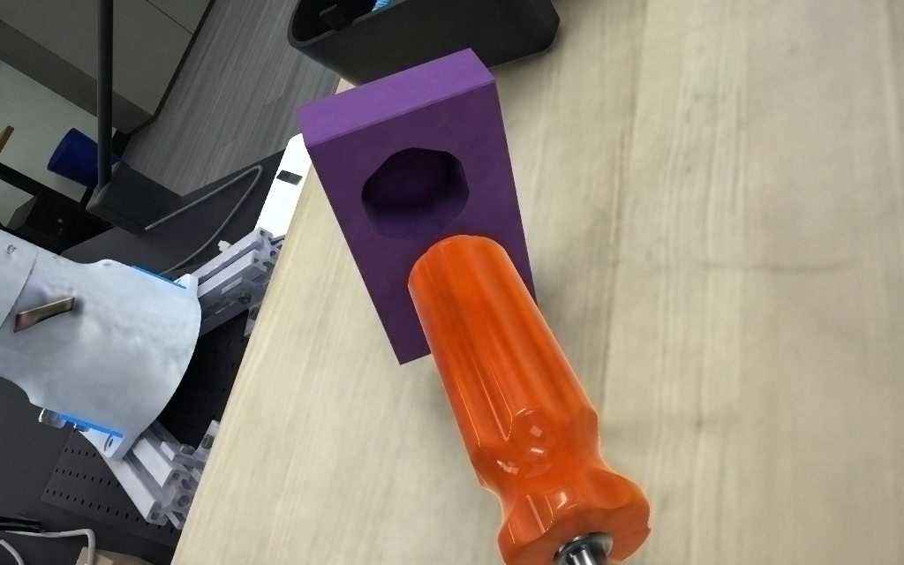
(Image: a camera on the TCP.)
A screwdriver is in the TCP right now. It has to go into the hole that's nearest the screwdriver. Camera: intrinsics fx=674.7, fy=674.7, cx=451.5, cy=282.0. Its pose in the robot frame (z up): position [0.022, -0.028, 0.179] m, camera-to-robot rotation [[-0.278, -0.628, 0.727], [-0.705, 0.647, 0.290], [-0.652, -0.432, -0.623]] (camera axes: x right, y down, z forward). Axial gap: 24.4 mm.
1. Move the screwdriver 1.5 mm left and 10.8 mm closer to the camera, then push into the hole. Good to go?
Yes. It's already straight, so go ahead.
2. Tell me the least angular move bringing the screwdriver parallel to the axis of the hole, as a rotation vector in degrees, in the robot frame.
[0, -1, 0]
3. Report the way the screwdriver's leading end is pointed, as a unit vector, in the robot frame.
[1.00, 0.00, -0.01]
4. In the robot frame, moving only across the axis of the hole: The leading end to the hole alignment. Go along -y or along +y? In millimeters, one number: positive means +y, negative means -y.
-3.0
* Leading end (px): (455, 270)
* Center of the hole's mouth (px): (416, 196)
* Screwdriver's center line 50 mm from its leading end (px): (517, 406)
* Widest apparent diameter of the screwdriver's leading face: 93 px
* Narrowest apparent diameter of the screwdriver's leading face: 69 px
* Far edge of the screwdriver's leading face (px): (469, 300)
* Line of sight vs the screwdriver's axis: 42°
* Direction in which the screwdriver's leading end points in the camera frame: [-0.27, -0.62, 0.74]
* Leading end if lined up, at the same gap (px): (438, 245)
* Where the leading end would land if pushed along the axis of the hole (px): (433, 220)
